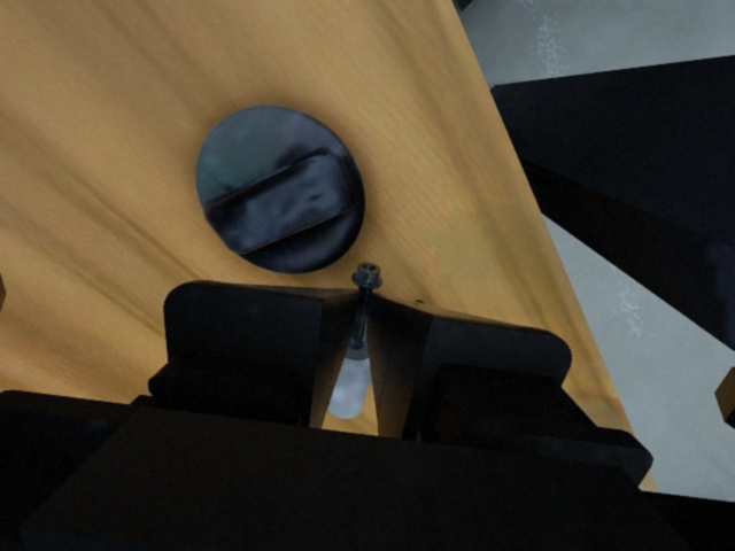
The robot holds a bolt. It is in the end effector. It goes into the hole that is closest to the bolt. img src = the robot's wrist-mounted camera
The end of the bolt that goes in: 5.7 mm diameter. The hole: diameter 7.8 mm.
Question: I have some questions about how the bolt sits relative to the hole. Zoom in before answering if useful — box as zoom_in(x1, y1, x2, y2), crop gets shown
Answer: zoom_in(290, 260, 410, 380)
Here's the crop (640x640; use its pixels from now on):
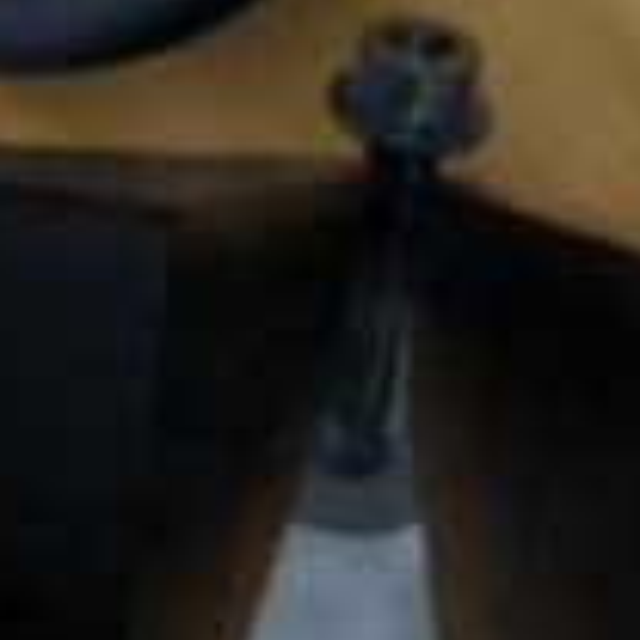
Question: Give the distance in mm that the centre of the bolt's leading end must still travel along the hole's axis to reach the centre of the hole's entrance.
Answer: 2.7 mm
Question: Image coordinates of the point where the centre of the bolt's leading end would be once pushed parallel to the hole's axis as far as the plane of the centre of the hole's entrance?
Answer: [354, 431]
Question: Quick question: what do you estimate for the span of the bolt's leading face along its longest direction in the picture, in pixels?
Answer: 66
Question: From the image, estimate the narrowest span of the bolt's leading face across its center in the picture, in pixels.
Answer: 43
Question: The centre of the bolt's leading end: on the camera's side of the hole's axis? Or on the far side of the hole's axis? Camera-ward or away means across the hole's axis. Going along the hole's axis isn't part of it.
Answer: Far side
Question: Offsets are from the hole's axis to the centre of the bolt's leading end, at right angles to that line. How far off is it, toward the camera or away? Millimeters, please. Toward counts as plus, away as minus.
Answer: -1.9 mm
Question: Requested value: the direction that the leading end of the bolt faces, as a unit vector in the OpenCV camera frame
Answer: [-0.15, 0.87, 0.47]
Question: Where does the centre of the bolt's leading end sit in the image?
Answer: [358, 409]
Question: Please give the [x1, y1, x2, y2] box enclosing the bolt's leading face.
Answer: [325, 387, 391, 432]
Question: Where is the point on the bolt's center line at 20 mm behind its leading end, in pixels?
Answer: [391, 220]
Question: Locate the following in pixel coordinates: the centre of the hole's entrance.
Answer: [348, 446]
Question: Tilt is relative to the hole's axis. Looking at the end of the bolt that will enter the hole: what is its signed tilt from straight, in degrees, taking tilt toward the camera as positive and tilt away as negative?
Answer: 4°
